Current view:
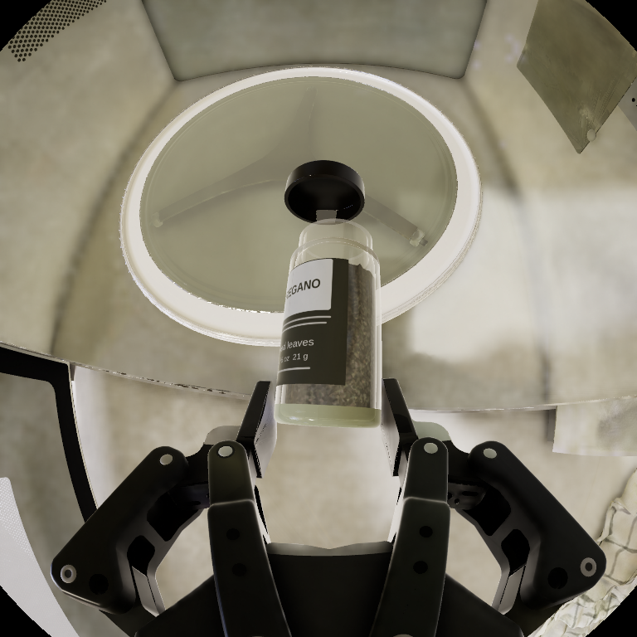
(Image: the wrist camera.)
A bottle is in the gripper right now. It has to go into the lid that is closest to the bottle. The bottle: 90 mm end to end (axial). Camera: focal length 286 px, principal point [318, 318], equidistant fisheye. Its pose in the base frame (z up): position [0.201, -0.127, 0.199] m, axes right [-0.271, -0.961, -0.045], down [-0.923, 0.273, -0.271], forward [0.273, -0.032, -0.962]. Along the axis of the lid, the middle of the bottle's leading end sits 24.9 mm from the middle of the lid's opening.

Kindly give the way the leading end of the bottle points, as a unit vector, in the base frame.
[0.94, -0.32, -0.10]

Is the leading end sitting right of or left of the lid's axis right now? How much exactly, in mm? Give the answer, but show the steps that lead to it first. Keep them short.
Leading end at [335, 242], lid at [324, 202]
Gap along the axis ≈ 24.9 mm
Pushed straight in, it lands at [337, 205]
Its miss has a component of 13.3 px right
Scale that way ≈ 1.8 px/mm
Offset = 13.3 / 1.8 = 7.4 mm
So: right, 7.4 mm

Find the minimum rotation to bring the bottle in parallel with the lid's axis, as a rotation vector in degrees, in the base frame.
[-2, -4, 0]

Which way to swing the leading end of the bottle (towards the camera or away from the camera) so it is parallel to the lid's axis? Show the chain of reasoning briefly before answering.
Leading end at [335, 242]
50 mm back along its center line: [331, 335]
If it were straight, that would be at [331, 337]
The difference has a component of 2.1 px towards the camera
At about 0.52 px/mm, that's 2.1 / 0.52 = 4.0 mm
Its back end leans asin(4.0 / 50) = 5° that way, so its leading end points away from the camera
So: towards

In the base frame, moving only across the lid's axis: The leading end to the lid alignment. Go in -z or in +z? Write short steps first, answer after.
Move right ≈ -7.4 mm, along [-0.33, -0.94, -0.04]
Move away from the camera ≈ -1.9 mm, along [0.00, 0.05, -1.00]
z: -7.4 × -0.04 + -1.9 × -1.0 = 2.2 mm
So: +z

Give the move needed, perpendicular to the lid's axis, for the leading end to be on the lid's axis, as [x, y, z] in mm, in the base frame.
[2.5, 6.8, 2.2]
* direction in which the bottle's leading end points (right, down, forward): [0.06, -0.93, 0.36]
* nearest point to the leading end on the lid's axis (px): [321, 239]
